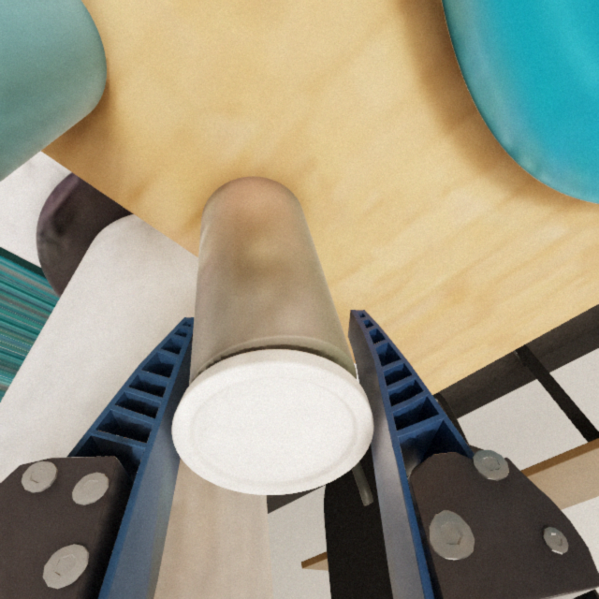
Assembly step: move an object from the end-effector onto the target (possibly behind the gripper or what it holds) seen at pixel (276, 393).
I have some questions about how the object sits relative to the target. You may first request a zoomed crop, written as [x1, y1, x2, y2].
[110, 240, 450, 580]
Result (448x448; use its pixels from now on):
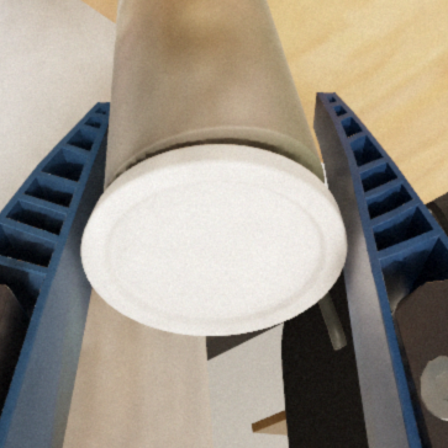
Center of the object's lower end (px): [217, 238]
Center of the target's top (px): [218, 202]
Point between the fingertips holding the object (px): [217, 109]
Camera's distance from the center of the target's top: 8.4 cm
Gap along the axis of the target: 5.6 mm
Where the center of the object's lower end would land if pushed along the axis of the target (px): [213, 209]

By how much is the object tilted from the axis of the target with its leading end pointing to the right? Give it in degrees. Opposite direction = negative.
6.5

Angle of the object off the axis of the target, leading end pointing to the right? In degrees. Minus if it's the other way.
6.5

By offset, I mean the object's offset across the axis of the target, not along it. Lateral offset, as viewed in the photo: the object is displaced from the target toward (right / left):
Left

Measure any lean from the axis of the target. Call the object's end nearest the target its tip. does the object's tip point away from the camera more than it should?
yes

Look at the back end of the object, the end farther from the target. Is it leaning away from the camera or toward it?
Toward it

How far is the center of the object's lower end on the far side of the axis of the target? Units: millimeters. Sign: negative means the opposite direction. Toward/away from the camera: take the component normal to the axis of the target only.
2.0
